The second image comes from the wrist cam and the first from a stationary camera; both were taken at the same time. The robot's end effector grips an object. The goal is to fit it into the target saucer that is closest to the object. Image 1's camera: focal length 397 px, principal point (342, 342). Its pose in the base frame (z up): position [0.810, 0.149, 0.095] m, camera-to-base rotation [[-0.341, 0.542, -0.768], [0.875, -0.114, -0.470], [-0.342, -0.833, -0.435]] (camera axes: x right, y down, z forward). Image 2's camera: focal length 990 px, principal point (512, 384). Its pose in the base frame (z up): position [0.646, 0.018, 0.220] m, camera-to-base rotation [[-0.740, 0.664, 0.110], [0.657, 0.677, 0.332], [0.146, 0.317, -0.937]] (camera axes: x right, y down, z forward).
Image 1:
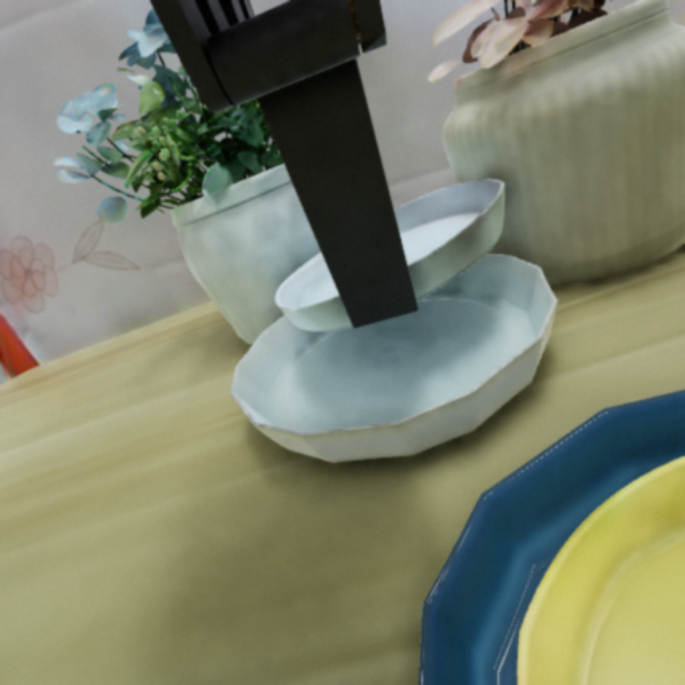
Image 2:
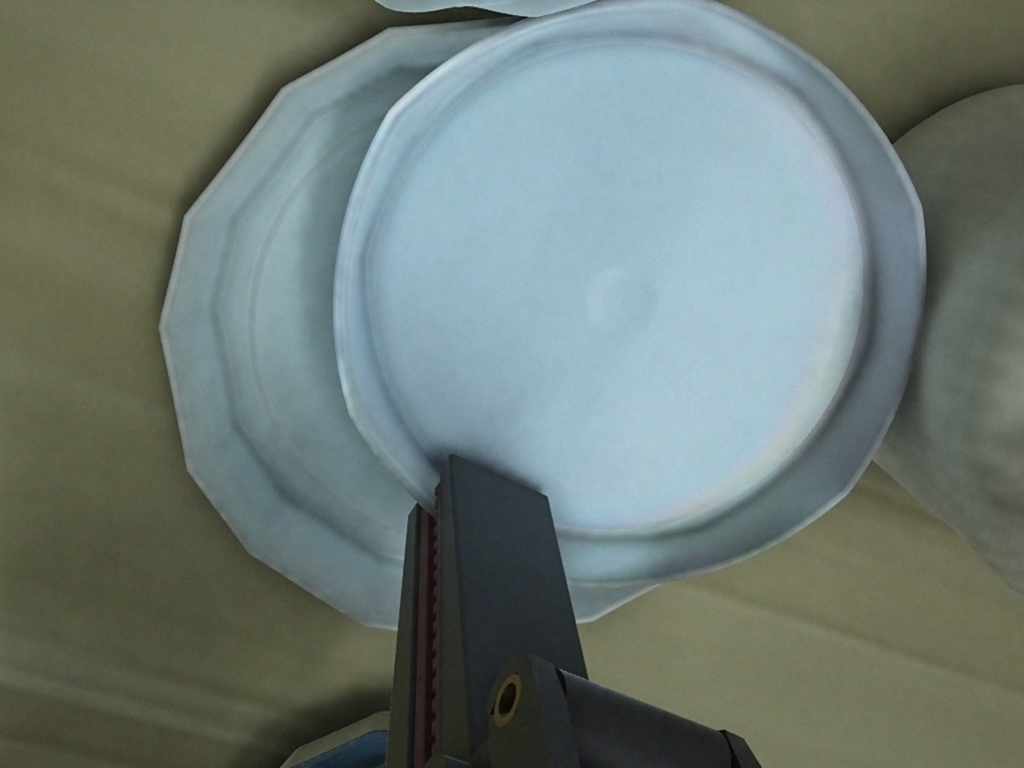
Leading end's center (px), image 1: (393, 271)
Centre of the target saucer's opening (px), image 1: (378, 320)
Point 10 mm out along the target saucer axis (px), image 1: (370, 300)
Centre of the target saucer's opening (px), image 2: (502, 359)
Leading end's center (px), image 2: (619, 299)
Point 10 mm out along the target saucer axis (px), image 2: (508, 374)
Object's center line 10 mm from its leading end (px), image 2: (626, 307)
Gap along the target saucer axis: 11 mm
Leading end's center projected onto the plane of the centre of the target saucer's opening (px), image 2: (606, 286)
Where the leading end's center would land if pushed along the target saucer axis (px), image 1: (399, 291)

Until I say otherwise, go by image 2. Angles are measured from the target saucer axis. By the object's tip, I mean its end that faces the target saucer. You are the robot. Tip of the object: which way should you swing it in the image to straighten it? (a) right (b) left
b

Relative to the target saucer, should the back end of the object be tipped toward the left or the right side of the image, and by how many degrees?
Toward the right side, 7 degrees

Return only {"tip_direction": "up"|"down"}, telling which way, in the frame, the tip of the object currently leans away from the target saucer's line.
{"tip_direction": "down"}

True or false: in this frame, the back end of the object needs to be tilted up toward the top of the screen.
False

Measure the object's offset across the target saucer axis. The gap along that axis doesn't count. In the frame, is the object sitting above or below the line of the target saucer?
Above

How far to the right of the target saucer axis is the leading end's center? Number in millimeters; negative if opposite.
22

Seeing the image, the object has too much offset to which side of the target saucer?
The right

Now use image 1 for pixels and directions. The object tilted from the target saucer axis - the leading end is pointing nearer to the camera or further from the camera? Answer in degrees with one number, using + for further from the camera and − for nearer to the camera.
-2

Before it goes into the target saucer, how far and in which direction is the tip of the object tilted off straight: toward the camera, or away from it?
2° toward the camera

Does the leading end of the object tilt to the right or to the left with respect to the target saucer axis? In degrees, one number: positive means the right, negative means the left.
8

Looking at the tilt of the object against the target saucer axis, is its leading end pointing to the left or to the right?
Right

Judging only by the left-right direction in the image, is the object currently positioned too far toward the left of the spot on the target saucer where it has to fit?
No
